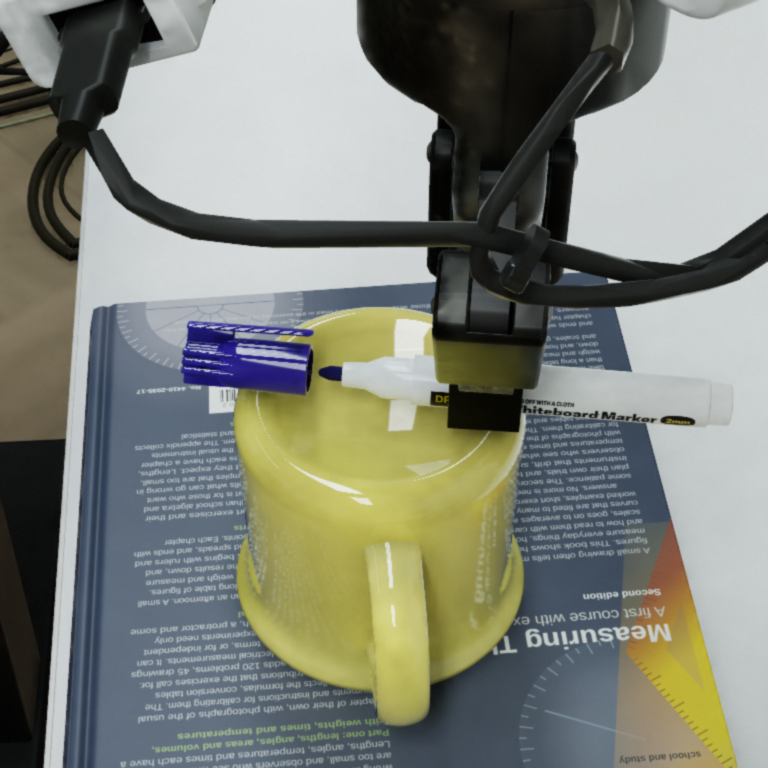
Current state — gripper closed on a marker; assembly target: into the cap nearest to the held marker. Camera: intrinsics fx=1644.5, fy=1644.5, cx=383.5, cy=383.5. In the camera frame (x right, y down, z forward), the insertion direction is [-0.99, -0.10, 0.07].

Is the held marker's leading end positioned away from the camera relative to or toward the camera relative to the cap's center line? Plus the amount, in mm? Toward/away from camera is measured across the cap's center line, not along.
Unclear from this view: probably between 11.0 mm toward and 1.0 mm away. A closer look or another angle would help.

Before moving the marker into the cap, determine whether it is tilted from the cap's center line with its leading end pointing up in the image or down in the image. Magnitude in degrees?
down, 1 deg

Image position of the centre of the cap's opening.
(309,370)

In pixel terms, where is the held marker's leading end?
(317,372)

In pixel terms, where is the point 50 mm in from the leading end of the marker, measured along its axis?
(485,385)

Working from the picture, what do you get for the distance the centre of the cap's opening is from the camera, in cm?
49.2 cm

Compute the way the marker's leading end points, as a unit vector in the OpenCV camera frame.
[-0.99, -0.08, 0.06]

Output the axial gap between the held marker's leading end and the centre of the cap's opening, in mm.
2.7 mm

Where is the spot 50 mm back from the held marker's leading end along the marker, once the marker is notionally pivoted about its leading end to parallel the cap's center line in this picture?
(485,388)

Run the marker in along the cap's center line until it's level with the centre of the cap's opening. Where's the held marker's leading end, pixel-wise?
(308,371)

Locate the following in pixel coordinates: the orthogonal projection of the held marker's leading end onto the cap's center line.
(318,371)
